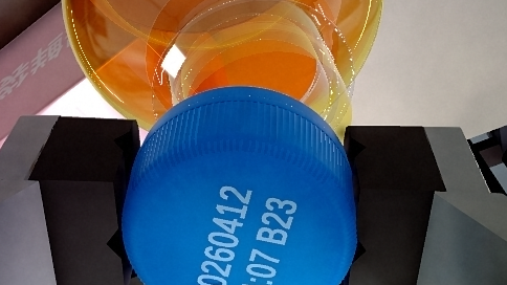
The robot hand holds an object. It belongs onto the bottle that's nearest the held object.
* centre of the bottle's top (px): (259, 104)
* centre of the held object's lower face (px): (243, 181)
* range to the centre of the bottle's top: 11.0 cm
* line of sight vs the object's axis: 32.2 degrees
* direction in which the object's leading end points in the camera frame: [0.02, -0.52, 0.85]
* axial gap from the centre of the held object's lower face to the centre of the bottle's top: 16.8 mm
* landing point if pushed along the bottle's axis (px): (223, 107)
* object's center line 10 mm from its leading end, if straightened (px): (257, 234)

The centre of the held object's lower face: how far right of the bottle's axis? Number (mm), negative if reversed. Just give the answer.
-5.2

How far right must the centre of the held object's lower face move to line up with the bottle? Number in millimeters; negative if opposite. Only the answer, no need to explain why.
5.2

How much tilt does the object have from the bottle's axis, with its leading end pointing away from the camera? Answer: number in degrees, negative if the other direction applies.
11.7

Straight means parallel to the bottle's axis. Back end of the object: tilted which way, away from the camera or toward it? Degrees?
Toward the camera, 11.7°

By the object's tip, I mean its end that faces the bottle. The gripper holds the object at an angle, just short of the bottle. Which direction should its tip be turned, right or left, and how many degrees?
Left, 9.6 degrees

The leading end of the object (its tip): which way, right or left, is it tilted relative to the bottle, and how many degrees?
Right, 9.6°

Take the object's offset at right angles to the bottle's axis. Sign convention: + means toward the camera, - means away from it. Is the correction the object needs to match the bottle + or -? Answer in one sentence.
The correction is -.
